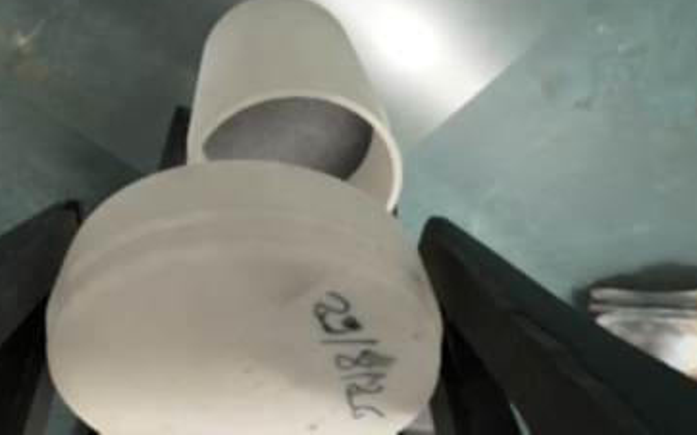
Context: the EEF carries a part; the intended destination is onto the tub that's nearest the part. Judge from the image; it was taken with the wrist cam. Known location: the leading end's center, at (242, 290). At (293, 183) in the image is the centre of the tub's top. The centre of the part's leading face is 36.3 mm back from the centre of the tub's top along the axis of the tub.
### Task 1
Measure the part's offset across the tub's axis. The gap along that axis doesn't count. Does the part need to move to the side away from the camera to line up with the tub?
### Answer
Yes

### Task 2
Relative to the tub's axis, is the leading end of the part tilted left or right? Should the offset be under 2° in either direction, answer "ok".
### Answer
ok

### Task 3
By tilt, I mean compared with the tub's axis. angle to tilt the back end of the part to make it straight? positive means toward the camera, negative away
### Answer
+5°

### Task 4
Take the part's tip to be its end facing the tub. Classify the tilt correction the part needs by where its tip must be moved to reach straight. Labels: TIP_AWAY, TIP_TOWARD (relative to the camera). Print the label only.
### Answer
TIP_AWAY

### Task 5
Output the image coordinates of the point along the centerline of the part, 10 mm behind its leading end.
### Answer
(241, 345)

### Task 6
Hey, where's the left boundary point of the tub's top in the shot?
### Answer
(185, 190)

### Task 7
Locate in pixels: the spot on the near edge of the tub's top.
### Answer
(288, 88)

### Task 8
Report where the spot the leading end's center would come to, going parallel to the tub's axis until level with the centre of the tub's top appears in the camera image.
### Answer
(242, 165)
